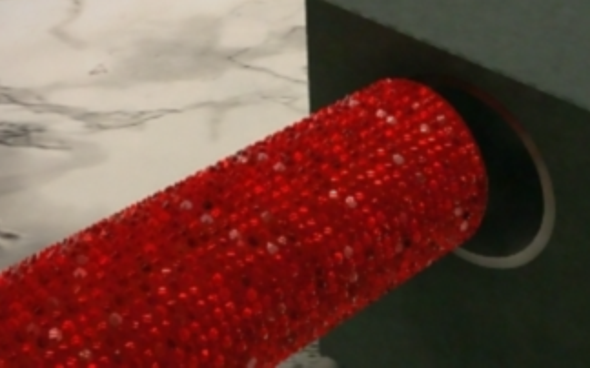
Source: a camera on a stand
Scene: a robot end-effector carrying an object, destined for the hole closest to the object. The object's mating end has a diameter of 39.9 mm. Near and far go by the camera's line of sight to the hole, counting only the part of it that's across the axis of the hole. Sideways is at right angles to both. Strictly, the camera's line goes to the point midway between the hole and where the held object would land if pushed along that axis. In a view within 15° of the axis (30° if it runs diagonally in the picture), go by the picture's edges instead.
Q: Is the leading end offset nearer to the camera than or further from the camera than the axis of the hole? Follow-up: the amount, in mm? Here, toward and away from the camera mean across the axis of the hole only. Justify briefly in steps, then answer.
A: Leading end at (426, 156), hole at (462, 172)
Gap along the axis ≈ 3.2 mm
Pushed straight in, it lands at (435, 149)
Its miss has a component of 7.9 px further from the camera
Scale that way ≈ 2.96 px/mm
Offset = 7.9 / 2.96 = 2.7 mm
Final answer: further, 2.7 mm
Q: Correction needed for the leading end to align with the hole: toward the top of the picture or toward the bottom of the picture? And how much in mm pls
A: down, 7.5 mm
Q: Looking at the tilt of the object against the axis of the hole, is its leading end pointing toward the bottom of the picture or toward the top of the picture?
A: down
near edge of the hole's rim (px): (516, 132)
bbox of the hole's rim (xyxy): [388, 85, 544, 257]
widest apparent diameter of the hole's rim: 195 px
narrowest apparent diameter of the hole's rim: 126 px
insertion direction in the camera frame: [0.63, -0.38, 0.68]
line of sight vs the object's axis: 54°
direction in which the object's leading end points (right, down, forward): [0.71, -0.33, 0.62]
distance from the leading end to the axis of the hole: 8.0 mm
